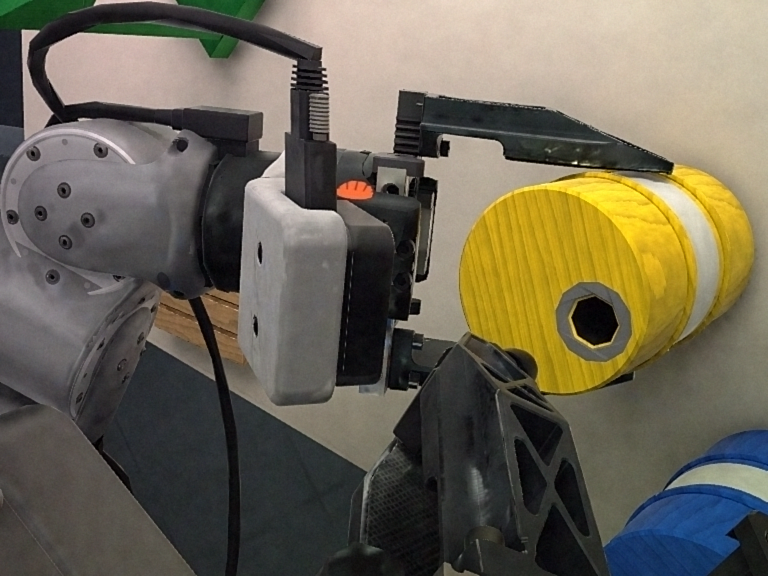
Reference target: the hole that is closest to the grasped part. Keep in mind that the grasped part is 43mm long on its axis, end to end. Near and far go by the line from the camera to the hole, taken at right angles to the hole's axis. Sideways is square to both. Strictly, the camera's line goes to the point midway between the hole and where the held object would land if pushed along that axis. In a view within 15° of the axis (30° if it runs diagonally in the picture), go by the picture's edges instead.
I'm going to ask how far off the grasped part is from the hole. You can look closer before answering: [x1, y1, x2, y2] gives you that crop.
[470, 210, 660, 400]
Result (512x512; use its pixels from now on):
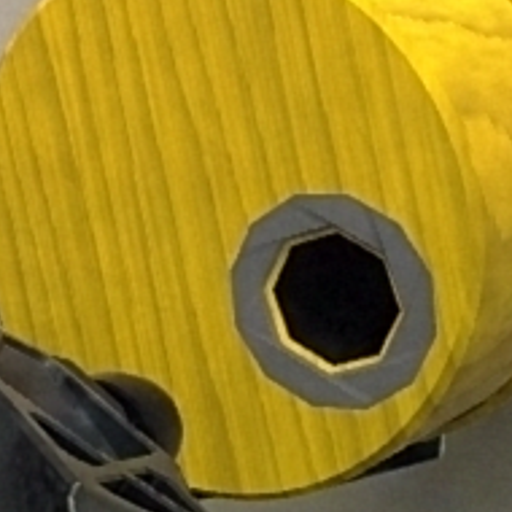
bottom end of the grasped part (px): (137, 425)
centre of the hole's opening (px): (330, 301)
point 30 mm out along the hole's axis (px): (178, 373)
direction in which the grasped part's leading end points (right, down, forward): [0.60, -0.15, 0.78]
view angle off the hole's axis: 30°
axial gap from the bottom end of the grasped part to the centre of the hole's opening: 30 mm
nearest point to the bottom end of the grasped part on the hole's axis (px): (179, 372)
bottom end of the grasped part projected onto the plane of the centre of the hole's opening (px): (290, 350)
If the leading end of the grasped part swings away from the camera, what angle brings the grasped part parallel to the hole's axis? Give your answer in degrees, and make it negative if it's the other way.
-4
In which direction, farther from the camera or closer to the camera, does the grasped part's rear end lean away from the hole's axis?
closer
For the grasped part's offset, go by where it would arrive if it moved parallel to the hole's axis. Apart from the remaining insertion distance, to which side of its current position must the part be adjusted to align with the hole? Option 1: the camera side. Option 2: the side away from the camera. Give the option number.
1
